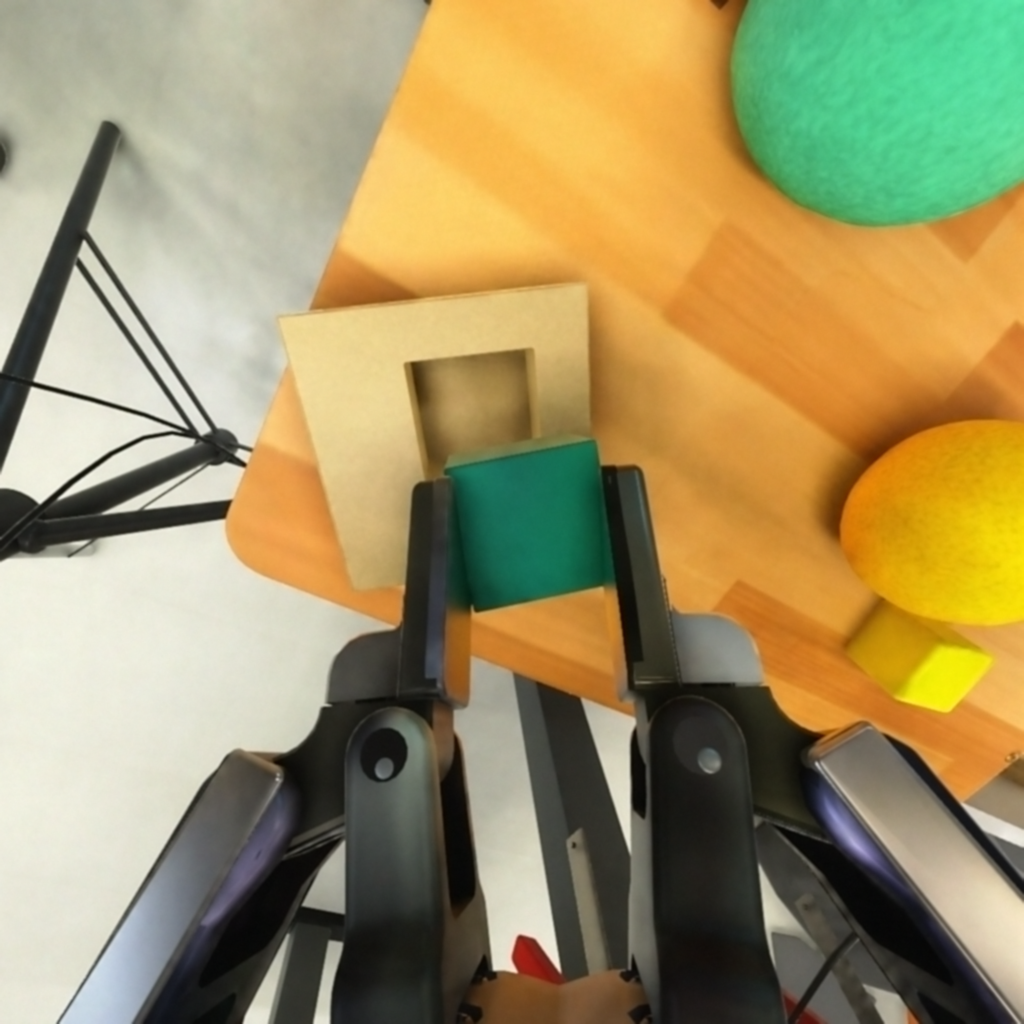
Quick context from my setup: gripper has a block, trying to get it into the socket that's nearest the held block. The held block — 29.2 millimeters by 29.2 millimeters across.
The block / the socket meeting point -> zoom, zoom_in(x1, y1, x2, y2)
zoom_in(270, 200, 670, 600)
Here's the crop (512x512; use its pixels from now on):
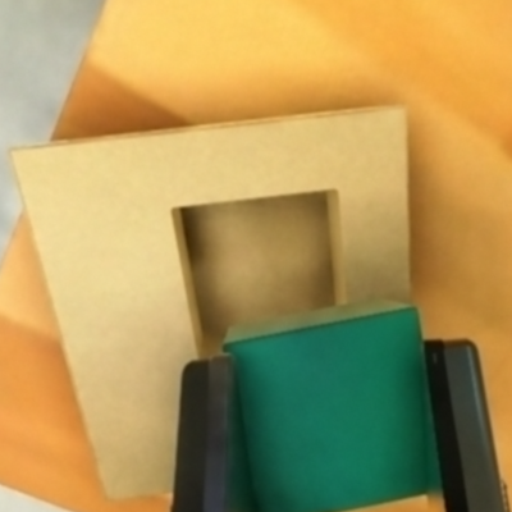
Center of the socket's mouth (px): (265, 280)
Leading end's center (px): (317, 386)
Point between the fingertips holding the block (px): (330, 383)
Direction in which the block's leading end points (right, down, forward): [-0.09, -0.20, 0.98]
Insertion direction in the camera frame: [-0.11, -0.41, 0.91]

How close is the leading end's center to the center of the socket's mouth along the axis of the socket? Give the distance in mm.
Can't tell exactly when looking along the axis: about 5 to 19 mm. A look from the side would settle it.
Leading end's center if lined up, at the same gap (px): (268, 296)
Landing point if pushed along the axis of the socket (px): (310, 364)

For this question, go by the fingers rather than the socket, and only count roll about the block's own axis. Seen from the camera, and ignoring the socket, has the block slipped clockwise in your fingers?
No

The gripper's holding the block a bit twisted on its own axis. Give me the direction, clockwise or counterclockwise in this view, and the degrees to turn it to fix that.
Clockwise, 5°

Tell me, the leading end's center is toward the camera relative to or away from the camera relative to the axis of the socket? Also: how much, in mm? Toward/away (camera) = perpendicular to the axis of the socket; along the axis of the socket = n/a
20 mm away

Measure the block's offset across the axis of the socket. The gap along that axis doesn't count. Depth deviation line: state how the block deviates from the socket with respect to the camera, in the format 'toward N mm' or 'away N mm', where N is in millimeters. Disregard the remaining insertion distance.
away 20 mm

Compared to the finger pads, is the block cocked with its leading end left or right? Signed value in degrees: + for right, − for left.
-9

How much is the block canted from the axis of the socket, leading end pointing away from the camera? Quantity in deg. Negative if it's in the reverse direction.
13

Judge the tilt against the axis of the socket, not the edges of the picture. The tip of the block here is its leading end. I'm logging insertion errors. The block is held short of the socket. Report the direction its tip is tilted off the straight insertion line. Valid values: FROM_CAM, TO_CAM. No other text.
FROM_CAM

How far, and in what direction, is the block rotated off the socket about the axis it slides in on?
4 degrees counterclockwise
